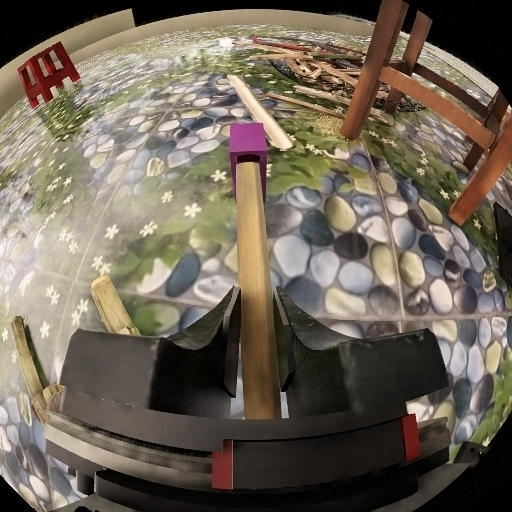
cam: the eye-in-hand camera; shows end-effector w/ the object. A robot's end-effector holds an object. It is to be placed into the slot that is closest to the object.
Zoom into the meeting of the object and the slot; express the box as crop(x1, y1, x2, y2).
crop(170, 140, 290, 260)
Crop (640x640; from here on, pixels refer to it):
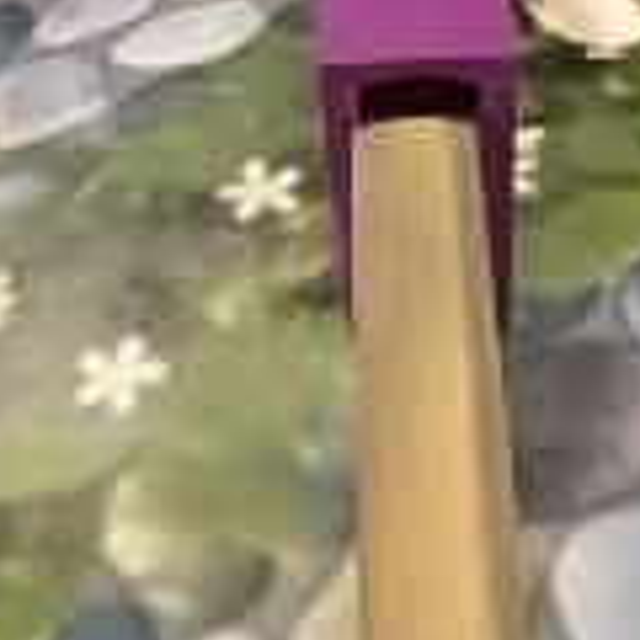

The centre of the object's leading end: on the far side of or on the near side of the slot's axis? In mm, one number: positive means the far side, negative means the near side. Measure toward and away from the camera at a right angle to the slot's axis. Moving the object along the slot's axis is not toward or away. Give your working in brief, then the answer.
Leading end at x=414, y=132, slot at x=417, y=95
Gap along the axis ≈ 15.7 mm
Pushed straight in, it lands at x=411, y=80
Its miss has a component of 15.3 px to the near side
Scale that way ≈ 4.06 px/mm
Offset = 15.3 / 4.06 = 3.8 mm
Answer: -3.8

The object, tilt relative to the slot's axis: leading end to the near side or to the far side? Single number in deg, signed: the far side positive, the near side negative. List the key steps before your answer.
If it were straight, the object would be seen about 40° from end-on
It's seen about 40° from end-on
Its back end leans 40 - 40 = 0°
Answer: 0

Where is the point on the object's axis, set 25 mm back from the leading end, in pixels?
x=419, y=229

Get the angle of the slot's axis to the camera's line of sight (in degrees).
39

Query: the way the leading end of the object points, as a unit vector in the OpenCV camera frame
[-0.06, -0.89, 0.46]

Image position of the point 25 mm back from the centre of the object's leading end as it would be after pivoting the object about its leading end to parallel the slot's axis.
x=418, y=229
